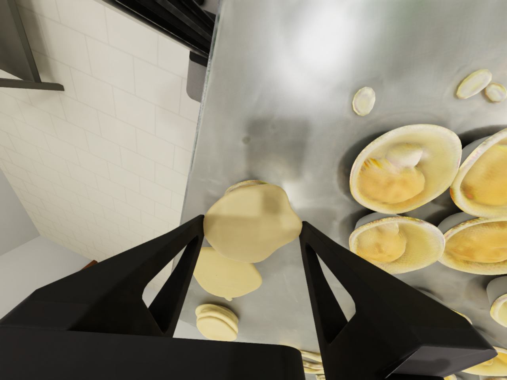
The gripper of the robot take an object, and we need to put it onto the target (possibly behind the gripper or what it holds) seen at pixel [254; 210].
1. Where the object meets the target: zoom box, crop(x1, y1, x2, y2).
crop(200, 160, 340, 300)
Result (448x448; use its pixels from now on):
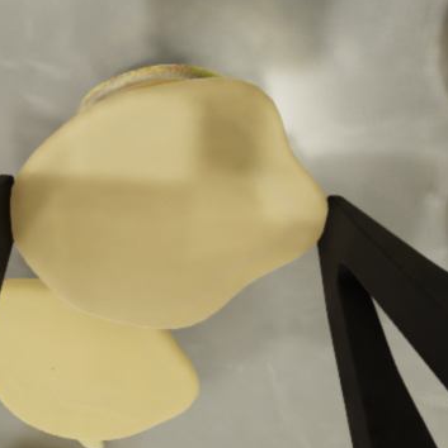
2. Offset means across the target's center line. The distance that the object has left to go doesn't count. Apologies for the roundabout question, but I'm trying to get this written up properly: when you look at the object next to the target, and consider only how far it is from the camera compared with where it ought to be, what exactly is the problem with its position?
It's too far from the camera
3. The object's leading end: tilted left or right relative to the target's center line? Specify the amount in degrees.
left, 11.1°
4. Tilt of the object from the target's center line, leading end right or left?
left
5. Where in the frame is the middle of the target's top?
[173, 162]
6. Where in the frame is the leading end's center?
[176, 195]
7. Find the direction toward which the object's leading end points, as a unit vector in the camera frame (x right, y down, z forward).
[0.03, -0.48, 0.87]
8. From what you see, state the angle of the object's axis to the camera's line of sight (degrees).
40.4°
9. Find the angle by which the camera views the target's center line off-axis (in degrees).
38.5°
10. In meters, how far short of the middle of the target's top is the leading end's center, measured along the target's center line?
0.0094 m
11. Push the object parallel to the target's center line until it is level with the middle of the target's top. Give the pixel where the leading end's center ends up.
[184, 170]
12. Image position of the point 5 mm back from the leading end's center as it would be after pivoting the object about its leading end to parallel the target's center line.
[171, 209]
